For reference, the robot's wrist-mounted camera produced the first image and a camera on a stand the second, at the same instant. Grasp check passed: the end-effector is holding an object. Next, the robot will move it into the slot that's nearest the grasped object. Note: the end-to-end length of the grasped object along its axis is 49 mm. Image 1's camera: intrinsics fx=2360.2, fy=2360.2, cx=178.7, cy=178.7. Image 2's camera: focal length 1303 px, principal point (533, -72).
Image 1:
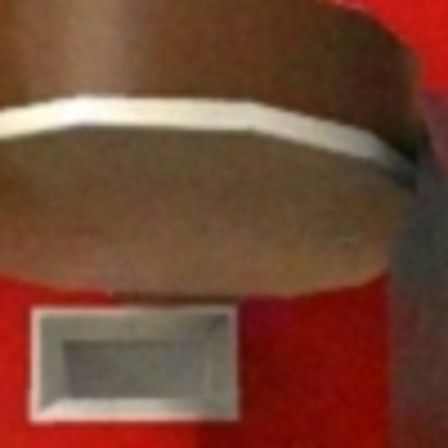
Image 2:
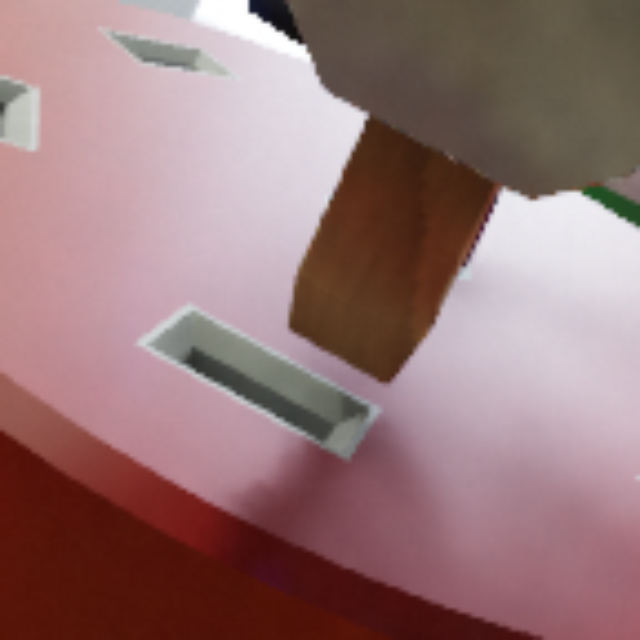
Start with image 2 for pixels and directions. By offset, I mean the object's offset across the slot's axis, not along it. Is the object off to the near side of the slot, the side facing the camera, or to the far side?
far

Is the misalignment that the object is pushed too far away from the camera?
Yes

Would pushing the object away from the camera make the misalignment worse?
Yes

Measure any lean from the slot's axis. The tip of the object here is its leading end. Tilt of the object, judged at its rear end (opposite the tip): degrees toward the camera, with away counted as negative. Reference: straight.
4.2°

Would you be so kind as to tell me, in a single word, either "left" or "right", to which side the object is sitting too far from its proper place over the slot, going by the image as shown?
right

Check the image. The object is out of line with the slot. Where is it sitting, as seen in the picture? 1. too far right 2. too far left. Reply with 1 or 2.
1

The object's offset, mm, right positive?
3.6 mm
